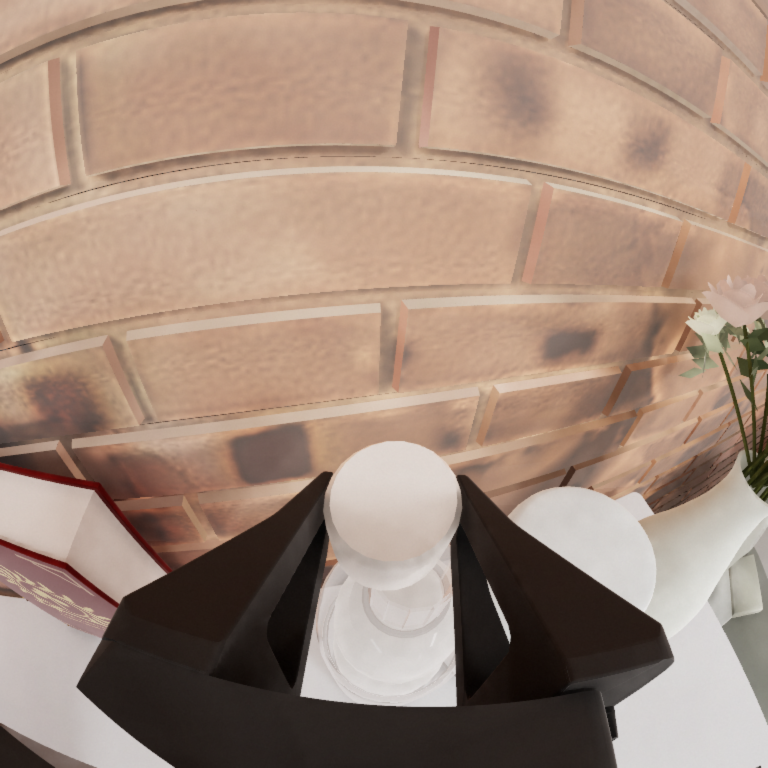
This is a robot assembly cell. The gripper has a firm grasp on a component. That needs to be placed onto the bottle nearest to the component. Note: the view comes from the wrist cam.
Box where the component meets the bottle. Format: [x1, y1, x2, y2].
[200, 390, 490, 680]
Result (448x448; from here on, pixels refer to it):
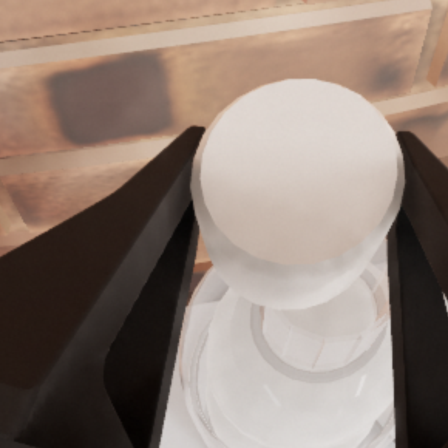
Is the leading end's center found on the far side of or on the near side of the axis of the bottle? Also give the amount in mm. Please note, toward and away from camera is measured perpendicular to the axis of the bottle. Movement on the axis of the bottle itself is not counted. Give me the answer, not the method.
2.6 mm to the far side
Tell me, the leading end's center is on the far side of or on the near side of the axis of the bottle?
Far side
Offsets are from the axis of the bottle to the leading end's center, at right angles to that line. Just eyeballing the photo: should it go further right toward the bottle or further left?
It should go further right.
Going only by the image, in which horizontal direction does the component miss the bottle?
Leftward
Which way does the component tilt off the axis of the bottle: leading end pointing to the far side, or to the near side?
Far side
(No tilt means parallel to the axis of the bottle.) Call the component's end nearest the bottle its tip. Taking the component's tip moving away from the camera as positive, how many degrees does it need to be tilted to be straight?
-10°
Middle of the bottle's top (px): (332, 278)
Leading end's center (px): (292, 221)
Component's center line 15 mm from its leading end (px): (295, 197)
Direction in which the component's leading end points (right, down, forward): [-0.03, 0.64, 0.77]
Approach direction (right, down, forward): [-0.06, 0.76, 0.64]
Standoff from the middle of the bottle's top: 18.4 mm
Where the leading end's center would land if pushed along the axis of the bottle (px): (286, 257)
